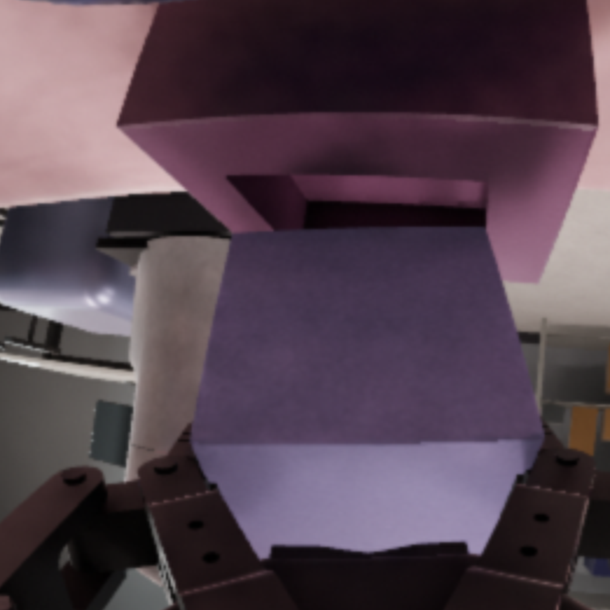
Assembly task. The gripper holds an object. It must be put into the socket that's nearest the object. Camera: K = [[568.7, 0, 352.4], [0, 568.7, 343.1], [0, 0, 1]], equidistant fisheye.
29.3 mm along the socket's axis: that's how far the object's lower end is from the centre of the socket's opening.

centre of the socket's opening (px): (371, 226)
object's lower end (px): (361, 318)
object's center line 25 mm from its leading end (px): (362, 379)
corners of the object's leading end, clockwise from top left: (231, 231), (485, 224), (460, 385), (265, 391)
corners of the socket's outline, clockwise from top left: (223, 175), (488, 181), (483, 268), (297, 256)
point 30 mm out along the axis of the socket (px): (360, 317)
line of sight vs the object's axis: 44 deg
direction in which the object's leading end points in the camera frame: [-0.01, -0.72, 0.69]
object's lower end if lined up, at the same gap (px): (360, 315)
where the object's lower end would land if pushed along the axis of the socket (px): (372, 231)
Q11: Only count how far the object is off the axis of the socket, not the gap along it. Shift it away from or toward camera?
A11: Toward
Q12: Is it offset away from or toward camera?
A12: Away
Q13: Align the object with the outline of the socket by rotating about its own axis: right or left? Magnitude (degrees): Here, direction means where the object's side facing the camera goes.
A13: 8 deg left
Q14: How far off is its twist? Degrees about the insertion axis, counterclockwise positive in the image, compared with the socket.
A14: -8
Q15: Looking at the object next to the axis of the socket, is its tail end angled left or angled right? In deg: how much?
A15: 6 deg right
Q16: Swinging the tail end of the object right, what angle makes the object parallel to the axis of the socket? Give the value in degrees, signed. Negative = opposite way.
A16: -6
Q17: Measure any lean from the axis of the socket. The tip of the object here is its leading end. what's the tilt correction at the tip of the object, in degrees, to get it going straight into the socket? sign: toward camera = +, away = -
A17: +35°
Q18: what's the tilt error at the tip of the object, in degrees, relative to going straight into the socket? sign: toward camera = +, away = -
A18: -35°
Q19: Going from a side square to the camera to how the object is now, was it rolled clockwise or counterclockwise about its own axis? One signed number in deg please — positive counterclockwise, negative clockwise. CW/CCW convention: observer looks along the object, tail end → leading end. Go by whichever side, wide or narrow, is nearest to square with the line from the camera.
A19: 0
